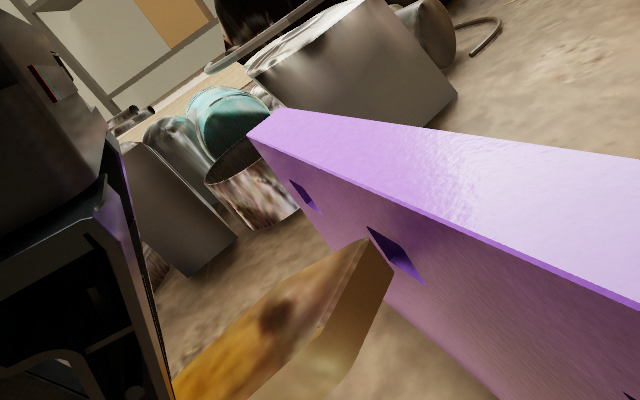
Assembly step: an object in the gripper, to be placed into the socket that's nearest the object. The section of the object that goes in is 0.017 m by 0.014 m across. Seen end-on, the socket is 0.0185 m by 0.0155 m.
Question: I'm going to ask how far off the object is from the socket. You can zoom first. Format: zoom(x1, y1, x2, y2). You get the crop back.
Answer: zoom(250, 110, 540, 400)
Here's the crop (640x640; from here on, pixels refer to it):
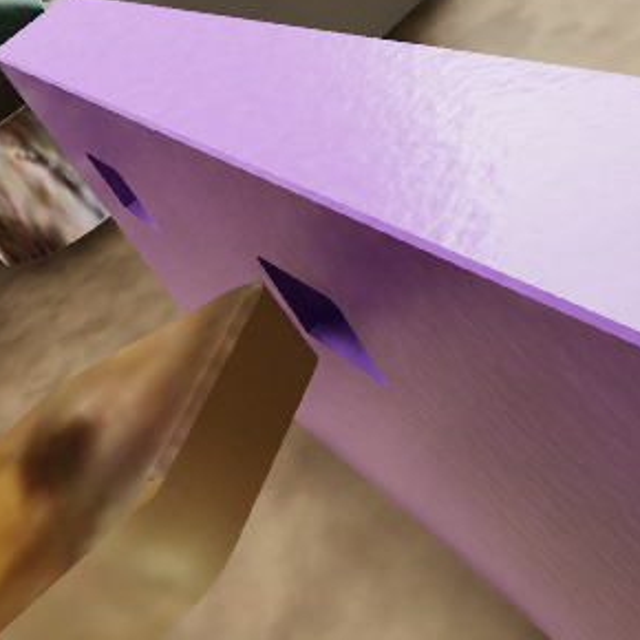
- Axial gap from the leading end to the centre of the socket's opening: 3.4 mm
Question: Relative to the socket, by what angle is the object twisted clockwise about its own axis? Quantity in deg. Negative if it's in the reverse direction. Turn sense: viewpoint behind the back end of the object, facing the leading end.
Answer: -1
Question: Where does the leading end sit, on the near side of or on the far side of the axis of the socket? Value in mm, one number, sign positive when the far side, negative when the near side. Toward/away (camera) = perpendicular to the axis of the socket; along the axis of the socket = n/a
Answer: -4.4
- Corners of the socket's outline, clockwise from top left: (253, 252), (335, 301), (392, 391), (307, 333)
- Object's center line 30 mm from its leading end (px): (101, 495)
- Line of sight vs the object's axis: 80°
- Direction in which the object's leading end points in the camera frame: [0.73, -0.66, 0.15]
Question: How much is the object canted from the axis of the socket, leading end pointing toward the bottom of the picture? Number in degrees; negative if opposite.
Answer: -2
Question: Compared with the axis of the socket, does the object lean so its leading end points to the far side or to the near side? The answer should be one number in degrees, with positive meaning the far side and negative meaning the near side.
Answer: -1
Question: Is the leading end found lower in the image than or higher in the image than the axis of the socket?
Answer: Higher
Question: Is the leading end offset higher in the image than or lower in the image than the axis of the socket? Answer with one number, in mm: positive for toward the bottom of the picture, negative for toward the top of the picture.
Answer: -2.8
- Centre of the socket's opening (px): (319, 319)
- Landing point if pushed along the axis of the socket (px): (309, 296)
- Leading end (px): (288, 315)
